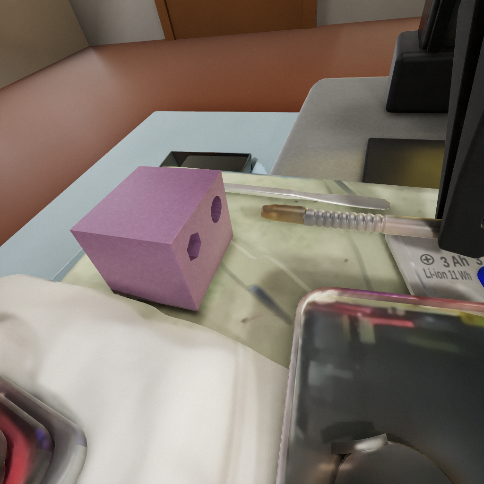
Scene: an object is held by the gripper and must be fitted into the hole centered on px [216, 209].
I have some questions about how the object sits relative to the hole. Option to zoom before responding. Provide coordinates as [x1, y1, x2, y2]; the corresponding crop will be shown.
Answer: [180, 110, 360, 290]
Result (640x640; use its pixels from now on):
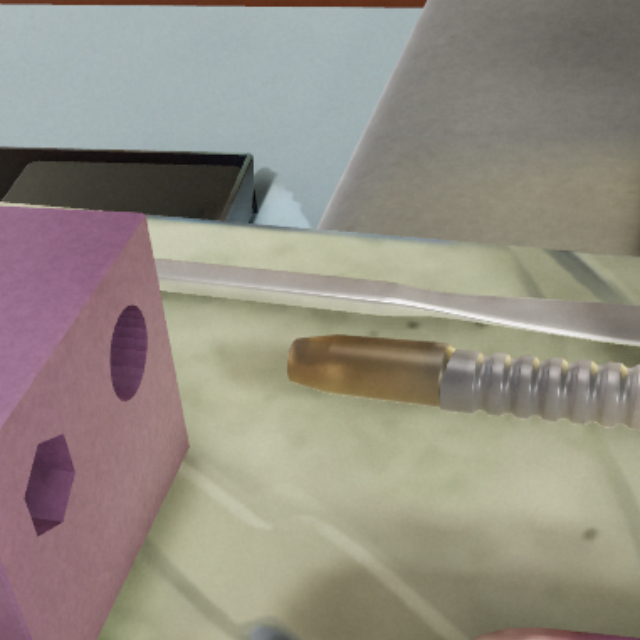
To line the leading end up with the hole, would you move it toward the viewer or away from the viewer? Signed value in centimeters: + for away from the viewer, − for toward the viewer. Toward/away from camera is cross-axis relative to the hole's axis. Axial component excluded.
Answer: -1.05
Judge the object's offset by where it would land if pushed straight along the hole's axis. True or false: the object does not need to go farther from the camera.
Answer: True
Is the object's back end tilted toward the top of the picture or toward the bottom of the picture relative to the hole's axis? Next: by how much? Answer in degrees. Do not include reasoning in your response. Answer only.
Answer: 0°
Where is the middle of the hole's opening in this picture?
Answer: (129, 353)
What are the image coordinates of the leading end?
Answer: (291, 360)
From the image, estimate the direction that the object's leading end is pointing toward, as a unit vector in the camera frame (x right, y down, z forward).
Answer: [-0.94, -0.12, 0.31]
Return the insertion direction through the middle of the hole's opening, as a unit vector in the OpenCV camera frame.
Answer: [-0.95, -0.12, 0.30]
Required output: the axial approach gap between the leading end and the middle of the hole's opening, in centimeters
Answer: 1.84 cm
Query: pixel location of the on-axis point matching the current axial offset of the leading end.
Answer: (269, 366)
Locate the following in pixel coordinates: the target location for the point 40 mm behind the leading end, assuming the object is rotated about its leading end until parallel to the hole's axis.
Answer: (618, 390)
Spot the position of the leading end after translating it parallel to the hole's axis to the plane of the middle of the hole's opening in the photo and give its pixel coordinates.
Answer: (160, 348)
